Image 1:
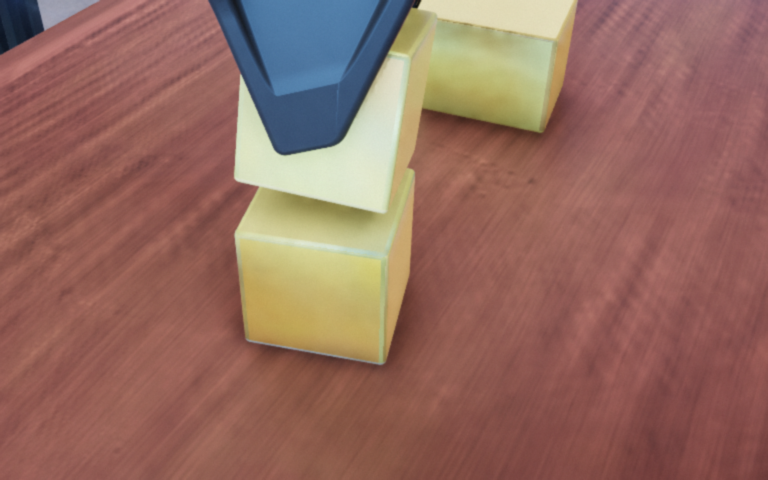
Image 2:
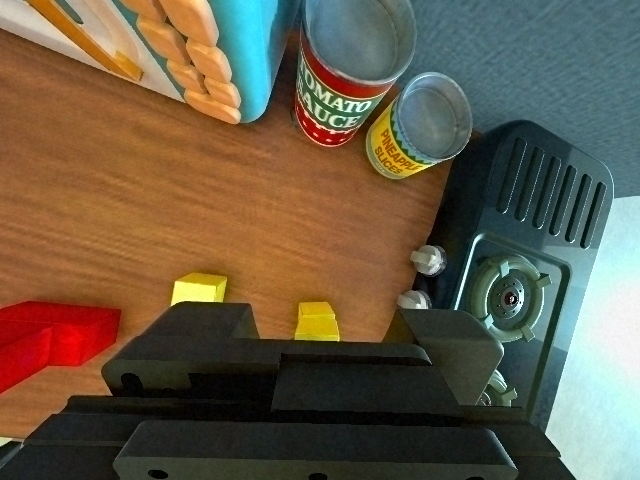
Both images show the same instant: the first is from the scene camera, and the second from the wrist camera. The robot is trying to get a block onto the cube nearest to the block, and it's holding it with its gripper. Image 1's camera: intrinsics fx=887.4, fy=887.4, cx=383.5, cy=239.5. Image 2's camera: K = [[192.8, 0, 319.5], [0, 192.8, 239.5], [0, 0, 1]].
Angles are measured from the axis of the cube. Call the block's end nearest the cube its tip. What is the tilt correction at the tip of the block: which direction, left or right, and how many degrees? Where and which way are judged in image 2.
Left, 9°
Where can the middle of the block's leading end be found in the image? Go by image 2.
[316, 336]
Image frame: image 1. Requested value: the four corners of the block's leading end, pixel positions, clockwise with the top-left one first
[281, 122], [415, 151], [386, 216], [231, 182]
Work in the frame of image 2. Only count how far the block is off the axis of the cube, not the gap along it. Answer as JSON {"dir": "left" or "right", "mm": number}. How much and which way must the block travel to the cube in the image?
{"dir": "right", "mm": 2.6}
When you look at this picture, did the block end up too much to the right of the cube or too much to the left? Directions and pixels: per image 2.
left
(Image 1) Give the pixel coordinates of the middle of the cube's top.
[329, 198]
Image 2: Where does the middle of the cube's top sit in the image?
[318, 331]
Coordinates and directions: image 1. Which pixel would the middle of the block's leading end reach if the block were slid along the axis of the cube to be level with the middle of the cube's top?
[330, 190]
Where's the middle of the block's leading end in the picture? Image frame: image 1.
[329, 165]
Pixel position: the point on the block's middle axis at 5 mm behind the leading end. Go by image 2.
[316, 339]
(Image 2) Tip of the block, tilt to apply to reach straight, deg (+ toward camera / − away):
8°
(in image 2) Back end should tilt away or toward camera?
away
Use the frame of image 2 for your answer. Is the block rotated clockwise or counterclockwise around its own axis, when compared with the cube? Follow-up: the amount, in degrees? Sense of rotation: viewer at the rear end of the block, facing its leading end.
1° clockwise
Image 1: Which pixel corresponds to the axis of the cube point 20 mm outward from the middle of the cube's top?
[327, 110]
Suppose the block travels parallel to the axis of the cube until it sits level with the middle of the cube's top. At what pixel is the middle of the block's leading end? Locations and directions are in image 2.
[315, 332]
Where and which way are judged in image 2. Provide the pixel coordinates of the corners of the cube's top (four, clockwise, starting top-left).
[301, 315], [335, 313], [334, 347], [300, 350]
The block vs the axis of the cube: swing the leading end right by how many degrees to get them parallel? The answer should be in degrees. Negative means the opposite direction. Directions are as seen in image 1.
7
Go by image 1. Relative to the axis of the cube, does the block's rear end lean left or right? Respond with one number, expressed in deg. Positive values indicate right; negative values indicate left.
7
